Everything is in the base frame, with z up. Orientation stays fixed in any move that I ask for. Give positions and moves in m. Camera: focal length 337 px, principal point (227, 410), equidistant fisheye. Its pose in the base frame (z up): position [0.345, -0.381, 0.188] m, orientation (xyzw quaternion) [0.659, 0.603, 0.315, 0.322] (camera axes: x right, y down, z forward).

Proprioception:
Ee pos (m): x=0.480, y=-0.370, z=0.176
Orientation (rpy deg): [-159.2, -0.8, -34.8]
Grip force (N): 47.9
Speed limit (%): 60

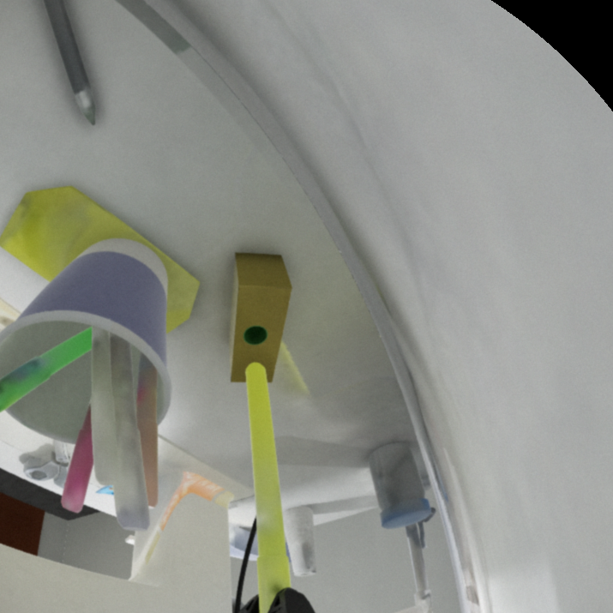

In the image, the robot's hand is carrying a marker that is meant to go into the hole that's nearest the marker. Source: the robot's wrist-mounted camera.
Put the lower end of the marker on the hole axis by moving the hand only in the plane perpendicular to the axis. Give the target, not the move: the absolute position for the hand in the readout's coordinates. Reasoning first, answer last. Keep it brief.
Now at x=0.480, y=-0.370, z=0.176
Move by x=-0.004, y=0.002, z=0.000
x: 0.480 - 0.004 = 0.476
y: -0.370 + 0.002 = -0.368
z: 0.176 + 0.000 = 0.176
Final answer: x=0.476, y=-0.368, z=0.176
